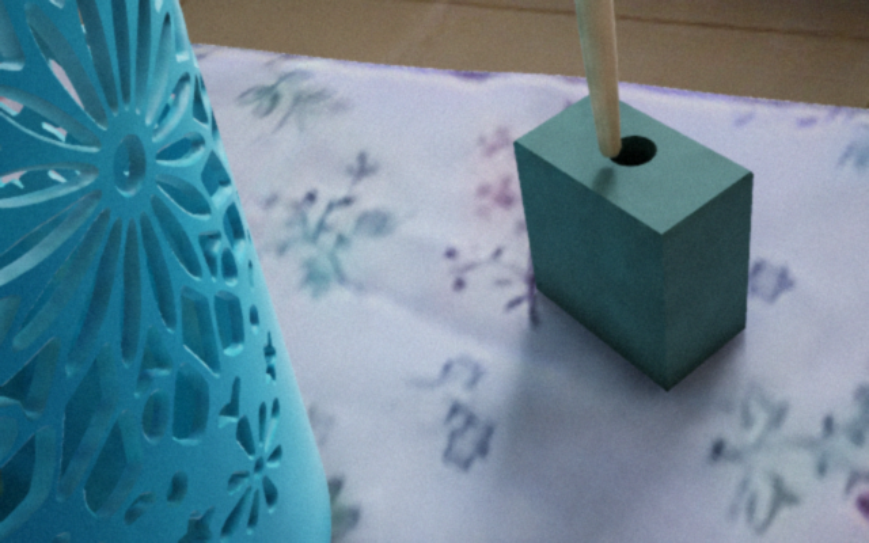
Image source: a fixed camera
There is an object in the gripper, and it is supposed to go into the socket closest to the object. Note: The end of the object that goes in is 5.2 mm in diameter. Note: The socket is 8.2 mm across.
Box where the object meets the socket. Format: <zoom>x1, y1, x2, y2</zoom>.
<zoom>490, 0, 760, 270</zoom>
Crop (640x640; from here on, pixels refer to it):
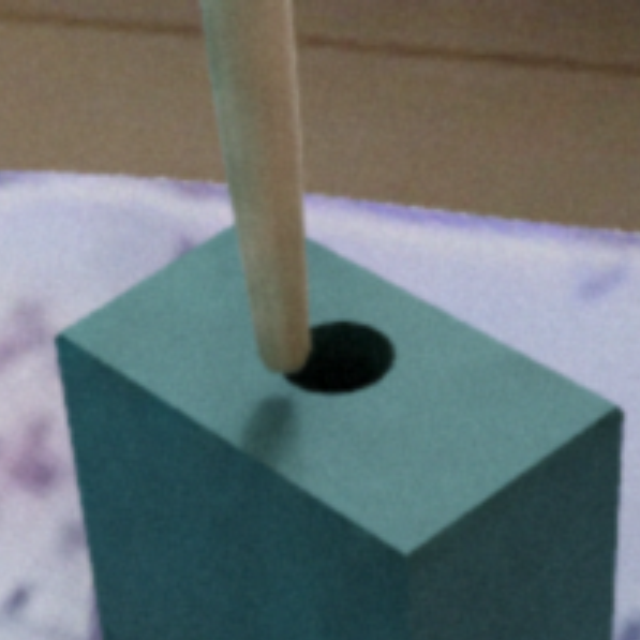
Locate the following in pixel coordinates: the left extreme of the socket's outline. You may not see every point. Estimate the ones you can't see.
[278, 362]
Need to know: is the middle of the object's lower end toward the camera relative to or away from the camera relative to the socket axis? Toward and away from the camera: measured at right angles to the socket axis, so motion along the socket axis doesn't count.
Toward
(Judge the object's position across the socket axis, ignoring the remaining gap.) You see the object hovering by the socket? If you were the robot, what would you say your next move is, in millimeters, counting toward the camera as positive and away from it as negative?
-2.7 mm
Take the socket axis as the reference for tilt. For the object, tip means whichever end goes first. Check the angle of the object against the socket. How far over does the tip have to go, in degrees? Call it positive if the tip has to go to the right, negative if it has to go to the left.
-2°
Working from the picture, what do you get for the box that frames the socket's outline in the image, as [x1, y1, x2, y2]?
[279, 321, 394, 394]
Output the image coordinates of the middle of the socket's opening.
[336, 357]
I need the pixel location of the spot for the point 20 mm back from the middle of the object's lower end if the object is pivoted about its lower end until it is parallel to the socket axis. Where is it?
[267, 124]
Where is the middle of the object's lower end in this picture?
[285, 363]
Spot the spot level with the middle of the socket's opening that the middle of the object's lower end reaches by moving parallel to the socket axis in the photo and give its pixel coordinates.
[286, 386]
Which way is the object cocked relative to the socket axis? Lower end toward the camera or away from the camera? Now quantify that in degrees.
Toward, 6°
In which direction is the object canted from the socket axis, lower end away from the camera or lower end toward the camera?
Toward
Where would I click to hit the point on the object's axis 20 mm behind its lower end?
[257, 108]
